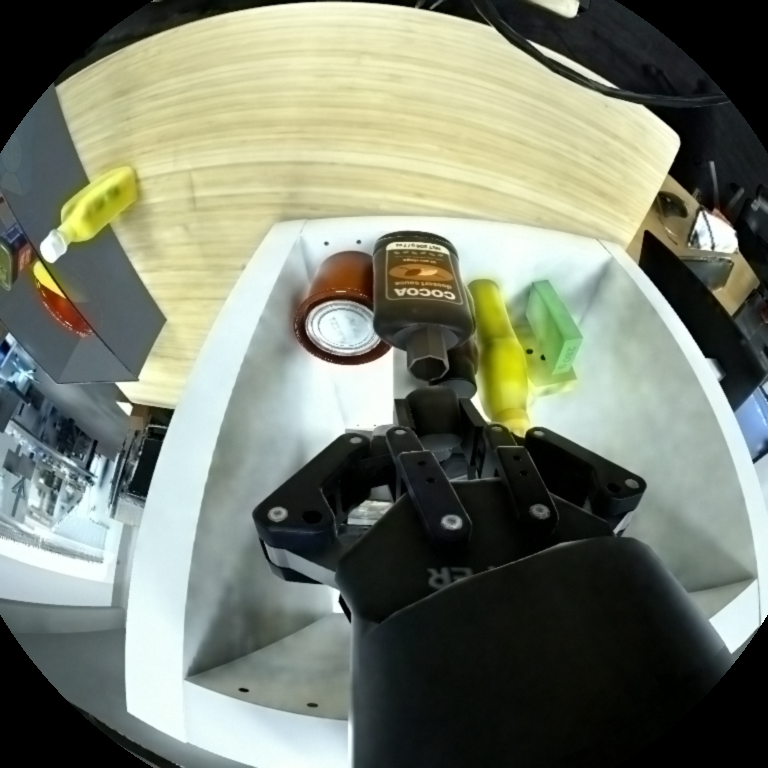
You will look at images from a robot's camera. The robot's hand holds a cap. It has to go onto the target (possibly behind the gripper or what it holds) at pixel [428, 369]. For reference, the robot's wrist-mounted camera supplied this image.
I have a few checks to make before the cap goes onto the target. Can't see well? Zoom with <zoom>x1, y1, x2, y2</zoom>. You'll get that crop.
<zoom>390, 320, 540, 470</zoom>
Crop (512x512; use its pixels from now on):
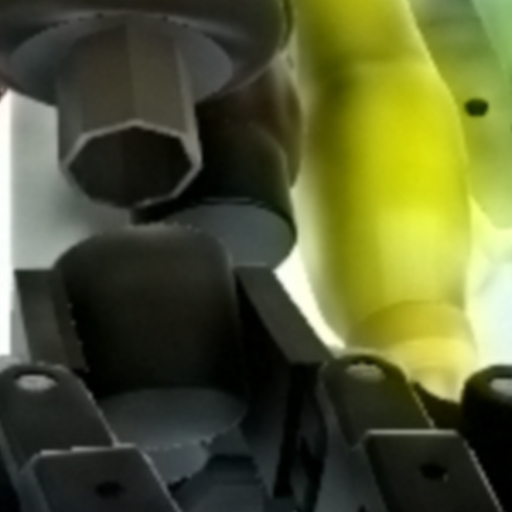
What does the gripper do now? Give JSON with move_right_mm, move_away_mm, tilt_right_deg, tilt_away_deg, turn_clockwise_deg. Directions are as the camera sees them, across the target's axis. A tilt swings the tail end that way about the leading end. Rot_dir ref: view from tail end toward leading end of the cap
{"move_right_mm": -0.1, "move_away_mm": 0.0, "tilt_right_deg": -1, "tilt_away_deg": -4, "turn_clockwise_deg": 0}
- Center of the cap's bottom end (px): (139, 270)
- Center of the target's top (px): (130, 167)
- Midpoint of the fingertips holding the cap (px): (137, 323)
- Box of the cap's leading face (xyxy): [48, 222, 230, 311]
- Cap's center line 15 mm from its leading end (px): (148, 354)
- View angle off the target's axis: 52°
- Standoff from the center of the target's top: 0.0214 m
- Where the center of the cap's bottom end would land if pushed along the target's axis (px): (131, 167)
